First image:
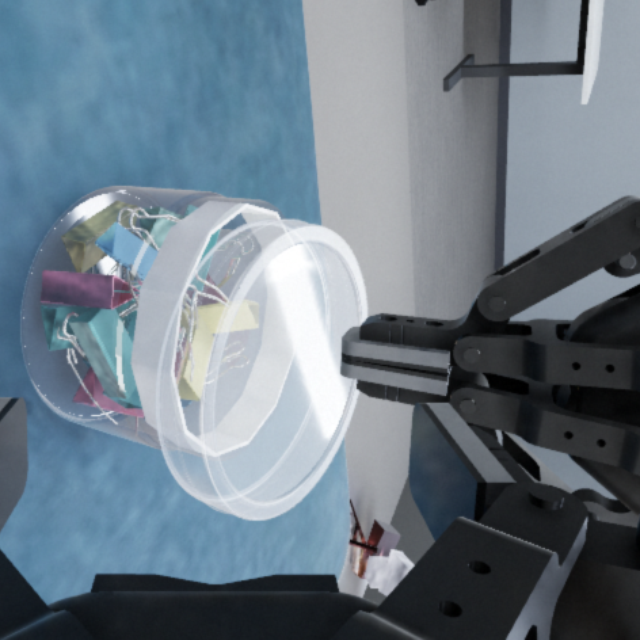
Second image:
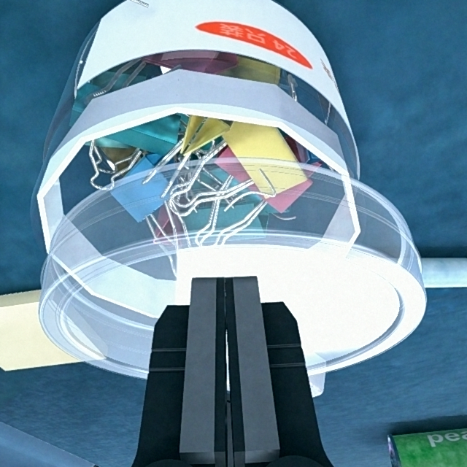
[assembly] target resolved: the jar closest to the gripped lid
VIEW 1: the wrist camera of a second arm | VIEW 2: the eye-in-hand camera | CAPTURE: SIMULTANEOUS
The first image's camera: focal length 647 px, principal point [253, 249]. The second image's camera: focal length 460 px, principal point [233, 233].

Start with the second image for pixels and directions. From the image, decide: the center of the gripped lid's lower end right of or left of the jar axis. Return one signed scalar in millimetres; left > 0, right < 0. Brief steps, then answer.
Leading end at [231, 273], jar at [201, 242]
Gap along the axis ≈ 7.4 mm
Pushed straight on, it lands at [231, 254]
Its miss has a component of 29.2 px right
Scale that way ≈ 3.33 px/mm
Offset = 29.2 / 3.33 = 8.8 mm
=> -8.8
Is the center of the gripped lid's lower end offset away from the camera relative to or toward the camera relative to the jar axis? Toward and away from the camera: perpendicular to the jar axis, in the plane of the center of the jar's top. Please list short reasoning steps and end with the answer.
The second image: leading end at [231, 273], jar at [201, 242]
The first image: leading end at [256, 359], jar at [247, 328]
Let g be the gap along the axis, d the offset away from the second image's camera, and s the offset to the right in the second image
s ≈ 8.8 mm
In the second image it looks 9.0 mm out along the axis: 0.77 g + 0.64 d - 0.03 s = 9.0
In the first image it looks 5.1 mm out along the axis: 0.88 g - 0.46 d + 0.14 s = 5.1
Solving: g = 7.3 mm, d = 5.6 mm
=> Away
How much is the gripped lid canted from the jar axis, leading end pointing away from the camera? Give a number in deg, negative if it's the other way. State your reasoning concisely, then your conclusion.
Leading end at [231, 273]
10 mm back along its center line: [232, 304]
If it were straight, that would be at [232, 302]
The difference has a component of 2.5 px away from the camera
At about 1.91 px/mm, that's 2.5 / 1.91 = 1.3 mm
Its tail end leans asin(1.3 / 10) = 7° that way, so its leading end points toward the camera
=> -7
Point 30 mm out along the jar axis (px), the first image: [322, 342]
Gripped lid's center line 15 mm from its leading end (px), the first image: [291, 368]
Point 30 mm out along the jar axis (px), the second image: [200, 333]
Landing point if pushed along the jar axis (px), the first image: [238, 355]
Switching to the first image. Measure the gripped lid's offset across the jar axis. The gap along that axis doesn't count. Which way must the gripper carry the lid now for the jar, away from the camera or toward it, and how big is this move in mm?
Away from the camera, 2.7 mm.
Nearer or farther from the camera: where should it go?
farther
